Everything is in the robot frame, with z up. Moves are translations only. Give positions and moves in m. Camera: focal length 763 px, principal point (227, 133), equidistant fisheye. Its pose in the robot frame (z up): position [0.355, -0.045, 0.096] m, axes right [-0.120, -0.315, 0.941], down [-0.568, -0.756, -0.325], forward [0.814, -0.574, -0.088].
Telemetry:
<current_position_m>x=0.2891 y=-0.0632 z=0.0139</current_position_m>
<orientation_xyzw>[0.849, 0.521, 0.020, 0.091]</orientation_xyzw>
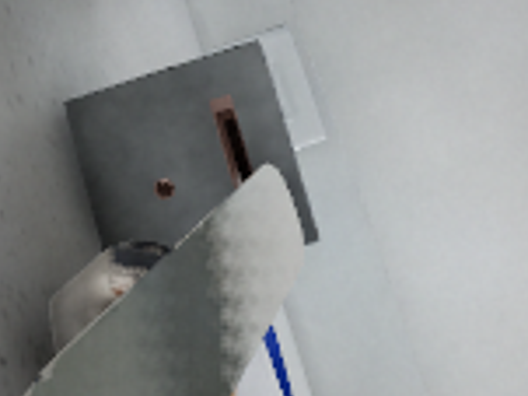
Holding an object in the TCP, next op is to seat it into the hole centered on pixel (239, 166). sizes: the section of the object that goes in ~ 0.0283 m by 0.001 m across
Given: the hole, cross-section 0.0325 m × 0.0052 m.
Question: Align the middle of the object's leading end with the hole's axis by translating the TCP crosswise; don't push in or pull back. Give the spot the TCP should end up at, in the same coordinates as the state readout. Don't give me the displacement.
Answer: x=0.2987 y=-0.0528 z=0.0034
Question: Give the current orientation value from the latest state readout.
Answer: [0.849, 0.521, 0.020, 0.091]
